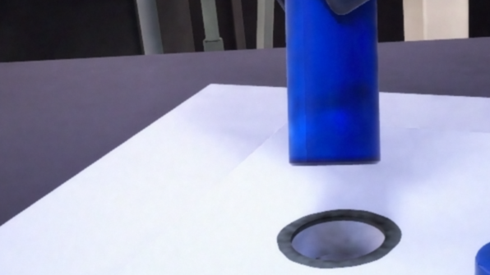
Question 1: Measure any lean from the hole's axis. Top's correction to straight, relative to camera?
23° toward the camera.
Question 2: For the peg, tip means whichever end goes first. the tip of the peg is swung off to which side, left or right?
left
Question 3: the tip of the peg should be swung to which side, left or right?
right
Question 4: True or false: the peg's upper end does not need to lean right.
true
